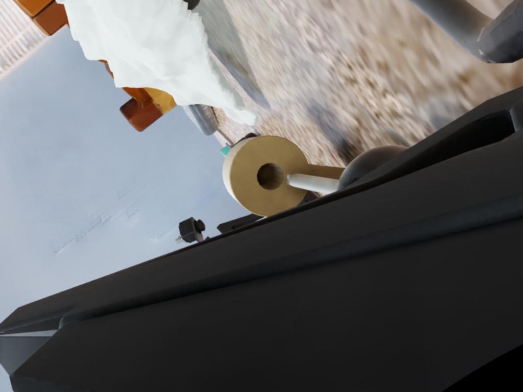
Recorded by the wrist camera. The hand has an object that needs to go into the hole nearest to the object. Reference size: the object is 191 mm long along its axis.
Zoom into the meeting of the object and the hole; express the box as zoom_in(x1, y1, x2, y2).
zoom_in(220, 110, 340, 230)
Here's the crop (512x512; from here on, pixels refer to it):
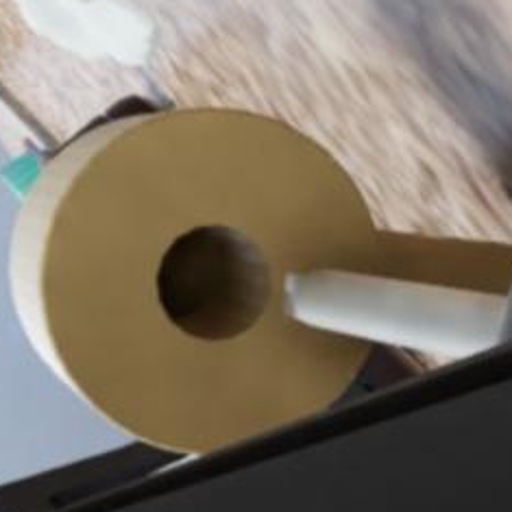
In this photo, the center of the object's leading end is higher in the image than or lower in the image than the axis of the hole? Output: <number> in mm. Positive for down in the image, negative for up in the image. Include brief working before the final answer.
Leading end at (290, 292), hole at (214, 282)
Gap along the axis ≈ 1.9 mm
Pushed straight in, it lands at (286, 291)
Its miss has a component of 8.8 px down in the image
Scale that way ≈ 11.16 px/mm
Offset = 8.8 / 11.16 = 0.8 mm
Answer: 0.8
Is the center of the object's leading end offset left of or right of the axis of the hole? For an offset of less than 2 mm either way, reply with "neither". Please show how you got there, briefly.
Leading end at (290, 292), hole at (214, 282)
Gap along the axis ≈ 1.9 mm
Pushed straight in, it lands at (286, 291)
Its miss has a component of 72.2 px right
Scale that way ≈ 11.03 px/mm
Offset = 72.2 / 11.03 = 6.5 mm
Answer: right
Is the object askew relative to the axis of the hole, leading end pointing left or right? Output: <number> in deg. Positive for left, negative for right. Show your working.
Leading end at (290, 292)
30 mm back along its center line: (398, 311)
If it were straight, that would be at (358, 312)
The difference has a component of 40.5 px right
At about 12.61 px/mm, that's 40.5 / 12.61 = 3.2 mm
Its back end leans asin(3.2 / 30) = 6° that way, so its leading end points left
Answer: 6
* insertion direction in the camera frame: [-0.13, -0.08, 0.99]
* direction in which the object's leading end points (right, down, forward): [-0.24, -0.08, 0.97]
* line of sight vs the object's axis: 17 degrees
